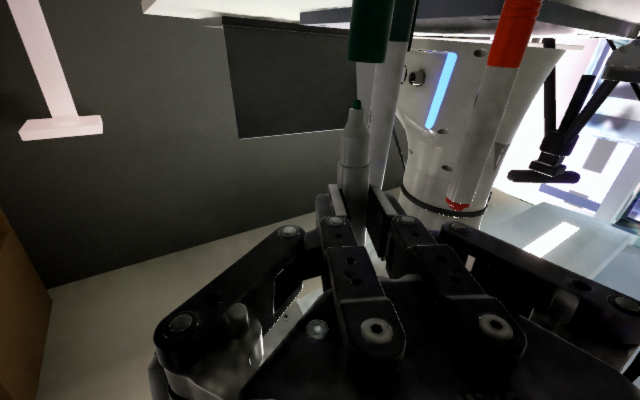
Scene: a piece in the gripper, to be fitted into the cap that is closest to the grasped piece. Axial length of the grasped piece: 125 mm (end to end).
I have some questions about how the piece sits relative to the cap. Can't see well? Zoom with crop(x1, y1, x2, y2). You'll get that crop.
crop(290, 40, 430, 180)
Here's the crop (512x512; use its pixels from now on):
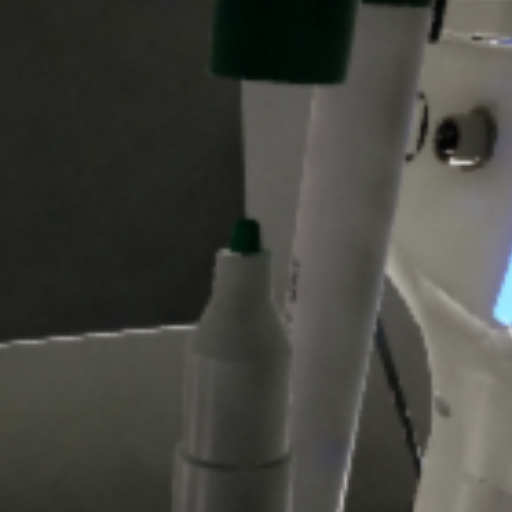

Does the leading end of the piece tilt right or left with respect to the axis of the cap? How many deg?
Left, 3 degrees
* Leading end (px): (247, 218)
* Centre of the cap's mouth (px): (276, 78)
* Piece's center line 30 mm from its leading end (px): (235, 447)
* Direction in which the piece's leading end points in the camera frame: [-0.01, -0.89, -0.46]
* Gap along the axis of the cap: 16.0 mm
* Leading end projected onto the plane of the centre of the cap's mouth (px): (262, 75)
